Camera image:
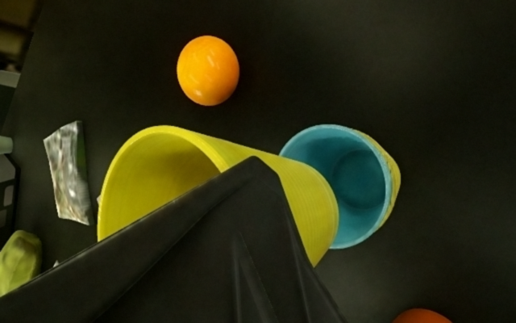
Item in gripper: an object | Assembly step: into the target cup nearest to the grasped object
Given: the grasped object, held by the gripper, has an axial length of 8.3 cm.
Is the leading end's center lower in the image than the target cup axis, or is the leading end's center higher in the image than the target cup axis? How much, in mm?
9 mm lower
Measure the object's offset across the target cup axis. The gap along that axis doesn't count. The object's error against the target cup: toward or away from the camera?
Away
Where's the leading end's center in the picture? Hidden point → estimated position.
(290, 210)
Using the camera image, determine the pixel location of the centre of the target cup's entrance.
(323, 186)
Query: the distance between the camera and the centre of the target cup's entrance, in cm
18.7 cm
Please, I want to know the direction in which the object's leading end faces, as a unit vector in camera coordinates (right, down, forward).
[0.59, -0.01, 0.81]
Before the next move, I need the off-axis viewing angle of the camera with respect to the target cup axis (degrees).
24
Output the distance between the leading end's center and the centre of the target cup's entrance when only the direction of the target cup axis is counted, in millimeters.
35
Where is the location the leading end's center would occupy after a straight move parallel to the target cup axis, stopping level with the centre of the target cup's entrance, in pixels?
(317, 202)
